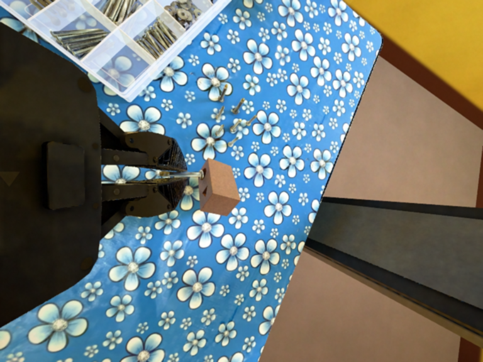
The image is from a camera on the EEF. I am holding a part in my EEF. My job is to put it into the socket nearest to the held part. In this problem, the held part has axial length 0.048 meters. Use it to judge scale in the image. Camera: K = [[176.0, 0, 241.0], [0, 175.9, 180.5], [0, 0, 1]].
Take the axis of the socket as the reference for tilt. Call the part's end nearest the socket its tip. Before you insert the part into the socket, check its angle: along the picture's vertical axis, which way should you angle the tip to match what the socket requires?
Down
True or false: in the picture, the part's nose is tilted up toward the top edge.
True
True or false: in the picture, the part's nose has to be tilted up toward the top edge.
False
